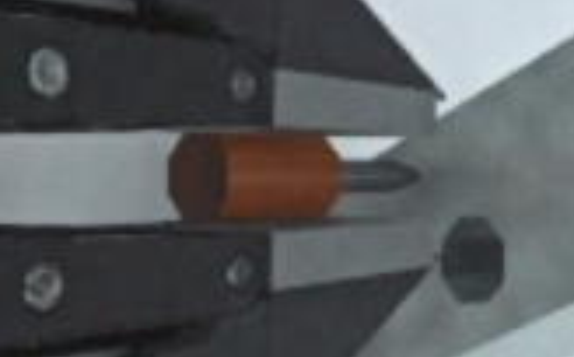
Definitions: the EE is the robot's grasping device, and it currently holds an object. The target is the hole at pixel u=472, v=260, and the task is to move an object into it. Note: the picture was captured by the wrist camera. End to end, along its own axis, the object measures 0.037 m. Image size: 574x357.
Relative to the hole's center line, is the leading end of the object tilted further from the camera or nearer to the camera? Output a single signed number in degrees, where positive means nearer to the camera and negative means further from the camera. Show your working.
If it were straight, the object would be seen about 49° from end-on
It's seen about 46° from end-on
Its back end leans 49 - 46 = 3° nearer to the camera, so its leading end points further from the camera
Final answer: -3
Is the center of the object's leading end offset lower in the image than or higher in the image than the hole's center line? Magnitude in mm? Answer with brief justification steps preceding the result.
Leading end at [415, 175], hole at [472, 260]
Gap along the axis ≈ 0.6 mm
Pushed straight in, it lands at [419, 175]
Its miss has a component of 87.1 px toward the top of the picture
Scale that way ≈ 6.57 px/mm
Offset = 87.1 / 6.57 = 13.3 mm
Final answer: 13.3 mm higher
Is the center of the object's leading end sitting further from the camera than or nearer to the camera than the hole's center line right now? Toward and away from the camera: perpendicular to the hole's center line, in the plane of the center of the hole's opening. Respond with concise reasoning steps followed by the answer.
Leading end at [415, 175], hole at [472, 260]
Gap along the axis ≈ 0.6 mm
Pushed straight in, it lands at [419, 175]
Its miss has a component of 50.4 px further from the camera
Scale that way ≈ 4.59 px/mm
Offset = 50.4 / 4.59 = 11.0 mm
Final answer: further
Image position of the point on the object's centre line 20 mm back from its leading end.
[307, 176]
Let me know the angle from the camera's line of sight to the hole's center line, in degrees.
47
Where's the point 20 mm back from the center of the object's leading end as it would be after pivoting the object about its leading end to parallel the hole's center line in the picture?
[301, 176]
